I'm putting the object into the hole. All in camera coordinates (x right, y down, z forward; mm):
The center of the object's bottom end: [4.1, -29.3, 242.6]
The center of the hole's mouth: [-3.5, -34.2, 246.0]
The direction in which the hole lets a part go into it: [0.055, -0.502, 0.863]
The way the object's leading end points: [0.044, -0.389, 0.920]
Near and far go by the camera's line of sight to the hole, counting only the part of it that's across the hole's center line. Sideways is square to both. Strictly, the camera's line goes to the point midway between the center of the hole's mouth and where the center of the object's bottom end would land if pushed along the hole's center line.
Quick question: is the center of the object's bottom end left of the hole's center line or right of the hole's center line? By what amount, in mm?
8 mm right

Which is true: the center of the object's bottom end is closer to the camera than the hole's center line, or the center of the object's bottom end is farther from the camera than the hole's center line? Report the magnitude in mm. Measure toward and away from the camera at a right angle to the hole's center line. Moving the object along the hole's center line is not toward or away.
2 mm farther

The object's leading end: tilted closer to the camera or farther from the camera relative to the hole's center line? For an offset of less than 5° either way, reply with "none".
farther
